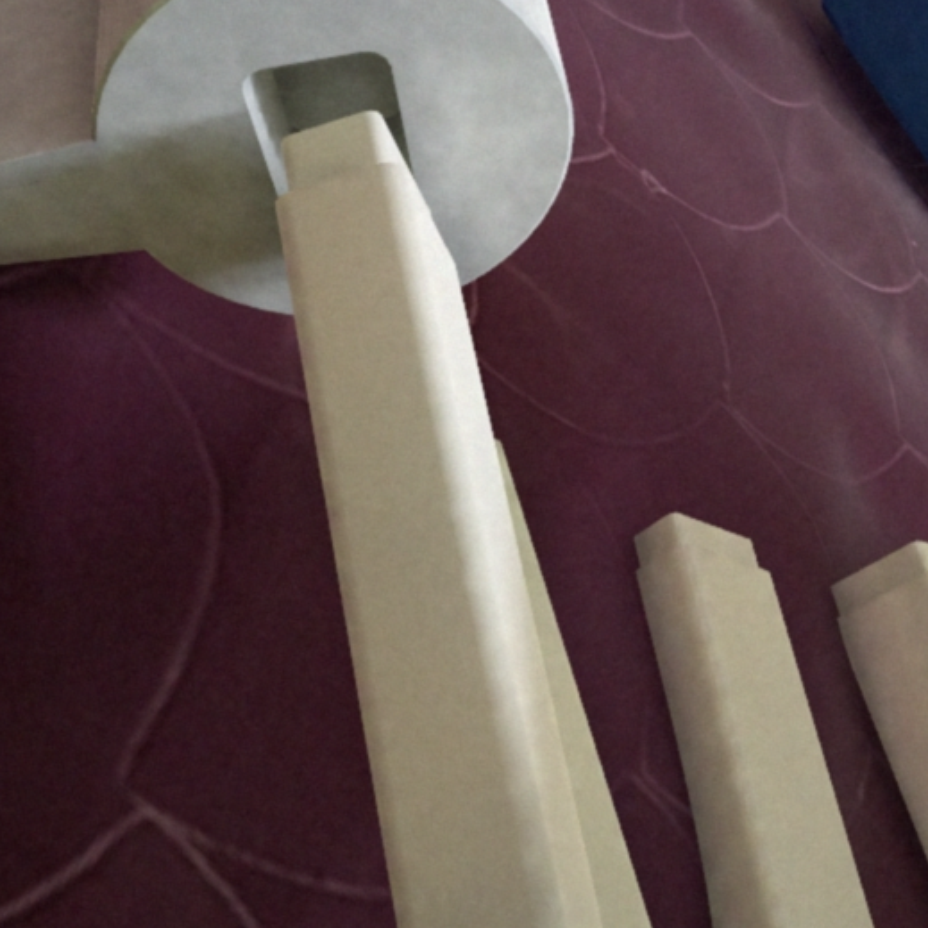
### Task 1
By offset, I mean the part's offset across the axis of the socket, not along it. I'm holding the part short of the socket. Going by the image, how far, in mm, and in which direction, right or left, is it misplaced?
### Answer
3.2 mm, right
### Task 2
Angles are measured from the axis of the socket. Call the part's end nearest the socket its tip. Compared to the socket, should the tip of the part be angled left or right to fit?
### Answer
Right.
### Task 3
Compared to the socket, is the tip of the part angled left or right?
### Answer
Left.
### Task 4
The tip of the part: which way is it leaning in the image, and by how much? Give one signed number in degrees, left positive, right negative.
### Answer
4.9°
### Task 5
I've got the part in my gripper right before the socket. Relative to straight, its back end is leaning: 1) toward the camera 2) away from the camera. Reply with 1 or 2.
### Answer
2
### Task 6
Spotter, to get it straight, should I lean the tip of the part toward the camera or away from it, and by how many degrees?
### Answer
Away from the camera, 13.4°
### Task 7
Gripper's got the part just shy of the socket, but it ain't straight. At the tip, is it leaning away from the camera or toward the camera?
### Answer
Toward
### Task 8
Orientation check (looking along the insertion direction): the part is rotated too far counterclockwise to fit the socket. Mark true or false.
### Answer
True
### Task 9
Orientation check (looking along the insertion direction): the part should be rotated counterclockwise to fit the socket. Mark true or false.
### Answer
False
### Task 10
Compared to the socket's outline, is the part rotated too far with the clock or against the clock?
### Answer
against
